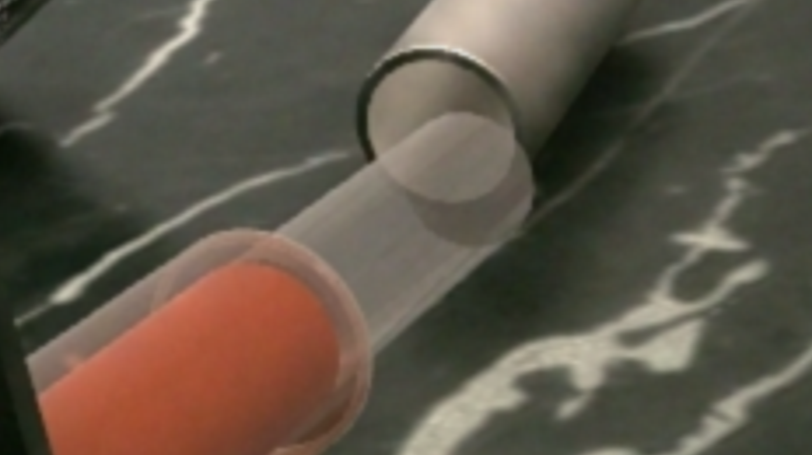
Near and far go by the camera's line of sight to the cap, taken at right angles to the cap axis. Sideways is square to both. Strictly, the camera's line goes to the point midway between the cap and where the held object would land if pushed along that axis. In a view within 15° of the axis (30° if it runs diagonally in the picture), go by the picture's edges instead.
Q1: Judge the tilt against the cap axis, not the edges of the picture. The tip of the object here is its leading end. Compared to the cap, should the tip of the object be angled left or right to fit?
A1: Left.

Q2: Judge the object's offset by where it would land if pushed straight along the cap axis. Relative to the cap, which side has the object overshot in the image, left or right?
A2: Right

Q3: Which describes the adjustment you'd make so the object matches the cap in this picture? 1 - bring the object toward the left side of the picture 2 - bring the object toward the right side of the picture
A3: 1

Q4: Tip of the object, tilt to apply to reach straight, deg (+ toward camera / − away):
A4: 6.7°

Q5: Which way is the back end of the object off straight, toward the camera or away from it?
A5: Toward the camera, by 6.7°.

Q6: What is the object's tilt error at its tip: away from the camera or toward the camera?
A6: The tip is off by 6.7° away from the camera.
